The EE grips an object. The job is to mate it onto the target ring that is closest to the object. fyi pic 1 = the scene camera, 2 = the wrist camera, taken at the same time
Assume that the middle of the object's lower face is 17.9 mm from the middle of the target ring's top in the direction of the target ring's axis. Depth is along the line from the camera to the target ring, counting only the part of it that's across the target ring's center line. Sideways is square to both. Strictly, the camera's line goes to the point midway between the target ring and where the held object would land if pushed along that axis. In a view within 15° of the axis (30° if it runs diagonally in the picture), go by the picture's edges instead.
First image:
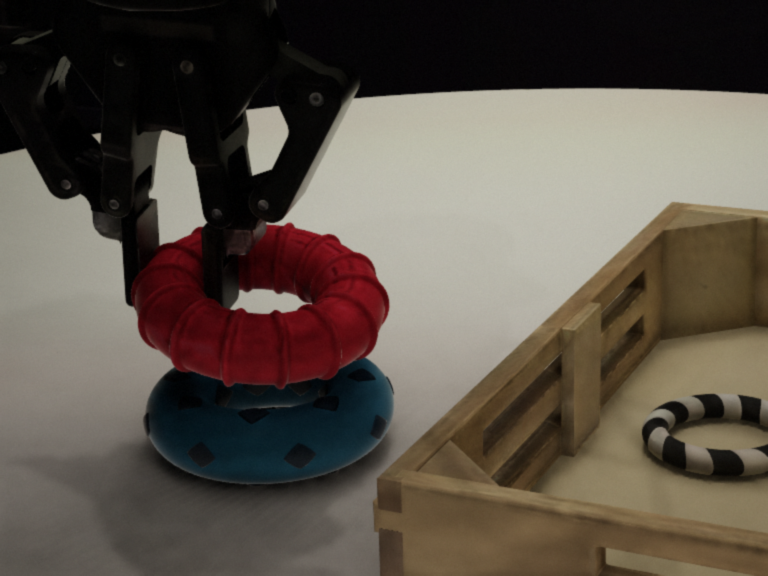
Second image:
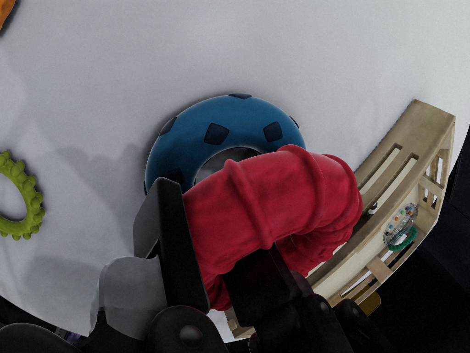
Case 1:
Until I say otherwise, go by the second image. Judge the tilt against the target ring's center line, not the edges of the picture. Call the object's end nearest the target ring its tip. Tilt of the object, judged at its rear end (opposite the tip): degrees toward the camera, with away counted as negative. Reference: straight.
-12°
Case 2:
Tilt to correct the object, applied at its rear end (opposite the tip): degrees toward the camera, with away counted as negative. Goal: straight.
12°
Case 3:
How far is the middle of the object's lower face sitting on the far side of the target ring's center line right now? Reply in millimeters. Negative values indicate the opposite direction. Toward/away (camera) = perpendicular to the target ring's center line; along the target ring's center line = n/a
+0.5
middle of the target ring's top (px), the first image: (268, 373)
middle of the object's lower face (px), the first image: (259, 333)
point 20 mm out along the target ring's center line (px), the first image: (264, 325)
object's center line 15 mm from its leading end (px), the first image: (260, 299)
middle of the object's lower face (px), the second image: (248, 222)
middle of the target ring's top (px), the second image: (241, 196)
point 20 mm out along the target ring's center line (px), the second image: (256, 221)
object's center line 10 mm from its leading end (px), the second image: (257, 240)
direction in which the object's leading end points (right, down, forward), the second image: [-0.35, -0.65, 0.67]
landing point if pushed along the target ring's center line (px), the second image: (235, 200)
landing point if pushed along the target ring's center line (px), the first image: (262, 376)
